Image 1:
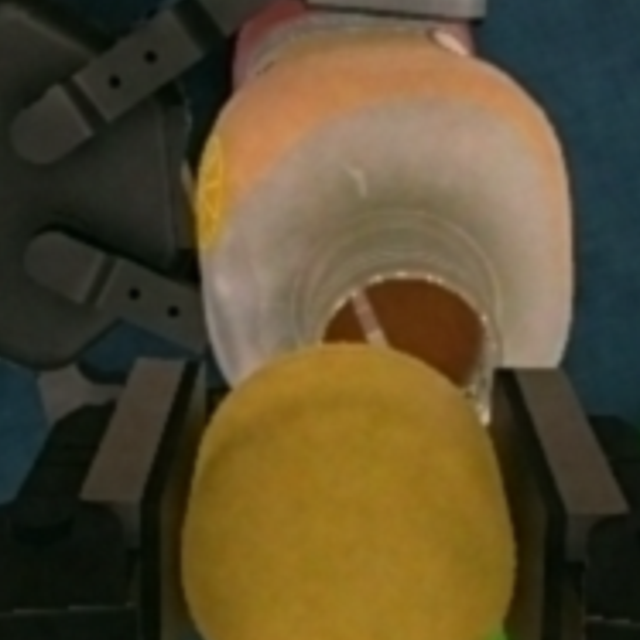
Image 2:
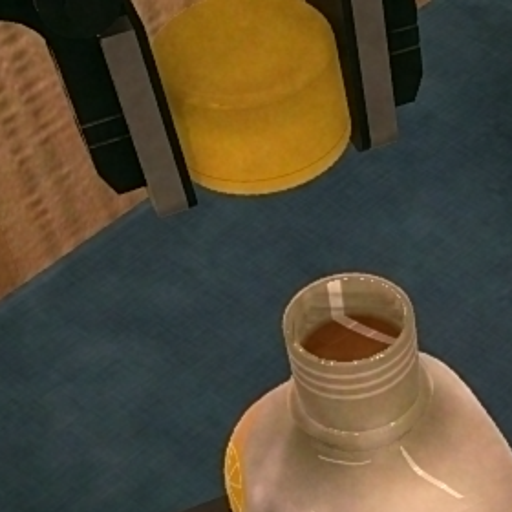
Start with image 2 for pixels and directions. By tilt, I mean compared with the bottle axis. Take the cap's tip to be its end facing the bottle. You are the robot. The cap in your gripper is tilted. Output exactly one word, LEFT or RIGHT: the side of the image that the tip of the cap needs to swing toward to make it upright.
LEFT
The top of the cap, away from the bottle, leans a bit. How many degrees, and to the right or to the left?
2° to the left
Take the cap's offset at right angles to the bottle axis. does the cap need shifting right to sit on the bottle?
yes
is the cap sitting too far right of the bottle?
no
